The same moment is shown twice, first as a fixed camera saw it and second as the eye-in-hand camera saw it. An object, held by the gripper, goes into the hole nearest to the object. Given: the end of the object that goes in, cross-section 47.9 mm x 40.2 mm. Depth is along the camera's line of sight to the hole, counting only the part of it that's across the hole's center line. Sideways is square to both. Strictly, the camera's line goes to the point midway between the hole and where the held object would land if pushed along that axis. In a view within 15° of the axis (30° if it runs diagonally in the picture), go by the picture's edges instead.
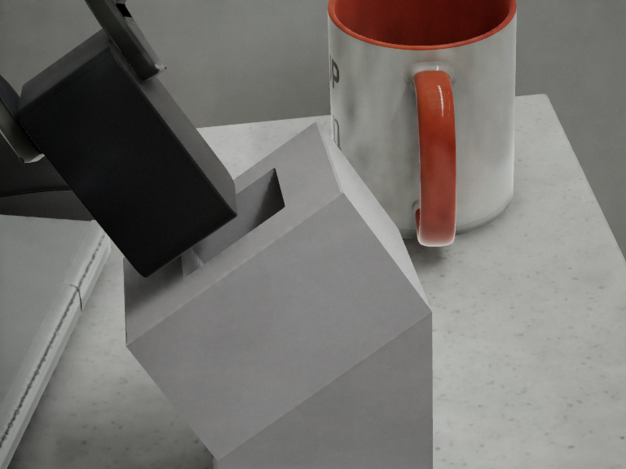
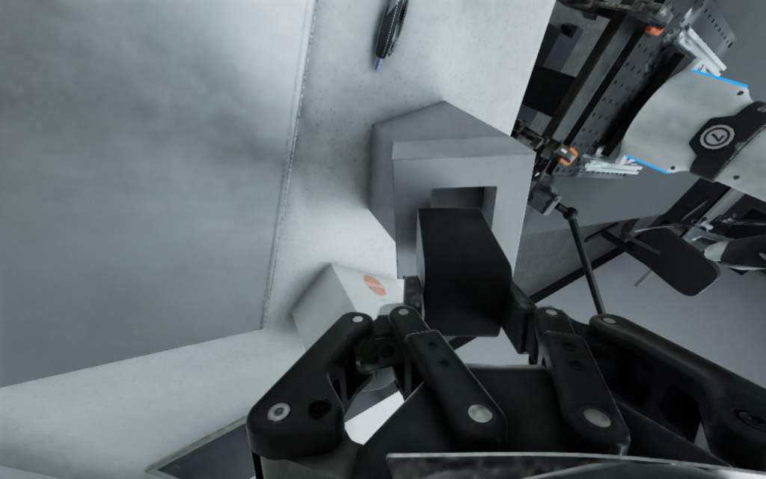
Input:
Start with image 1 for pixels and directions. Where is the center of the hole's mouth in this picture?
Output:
(230, 221)
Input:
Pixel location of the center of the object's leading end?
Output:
(192, 231)
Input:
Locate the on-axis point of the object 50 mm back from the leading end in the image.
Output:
(107, 122)
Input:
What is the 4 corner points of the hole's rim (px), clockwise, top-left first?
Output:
(178, 235), (274, 167), (285, 206), (183, 278)
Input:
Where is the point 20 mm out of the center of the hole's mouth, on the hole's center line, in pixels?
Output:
(197, 178)
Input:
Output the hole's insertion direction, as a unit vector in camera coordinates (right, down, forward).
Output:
[0.58, 0.76, 0.29]
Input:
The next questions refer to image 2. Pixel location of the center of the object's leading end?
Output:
(444, 234)
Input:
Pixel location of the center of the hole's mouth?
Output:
(461, 221)
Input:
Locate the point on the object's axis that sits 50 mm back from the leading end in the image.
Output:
(455, 278)
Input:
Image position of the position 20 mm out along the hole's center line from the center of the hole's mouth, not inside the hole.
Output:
(466, 235)
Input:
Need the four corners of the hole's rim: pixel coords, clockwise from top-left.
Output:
(431, 188), (497, 185), (488, 251), (429, 252)
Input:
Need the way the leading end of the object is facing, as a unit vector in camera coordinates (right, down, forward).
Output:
[0.05, -0.50, 0.86]
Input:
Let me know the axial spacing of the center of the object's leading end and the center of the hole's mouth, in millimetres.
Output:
7 mm
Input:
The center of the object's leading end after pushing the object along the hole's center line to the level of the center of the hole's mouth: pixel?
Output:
(443, 230)
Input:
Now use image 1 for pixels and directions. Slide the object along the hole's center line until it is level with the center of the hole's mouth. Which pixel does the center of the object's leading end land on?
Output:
(203, 246)
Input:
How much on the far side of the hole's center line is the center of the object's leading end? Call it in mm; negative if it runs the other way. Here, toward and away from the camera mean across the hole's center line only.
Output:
-5
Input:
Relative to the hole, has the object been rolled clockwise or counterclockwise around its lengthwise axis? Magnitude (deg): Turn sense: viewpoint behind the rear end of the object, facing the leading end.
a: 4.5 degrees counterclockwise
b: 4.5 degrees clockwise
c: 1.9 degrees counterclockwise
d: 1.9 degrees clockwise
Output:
d
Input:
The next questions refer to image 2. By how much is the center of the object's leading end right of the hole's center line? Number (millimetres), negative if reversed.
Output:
-14
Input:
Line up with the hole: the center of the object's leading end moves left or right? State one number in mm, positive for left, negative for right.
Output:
-14
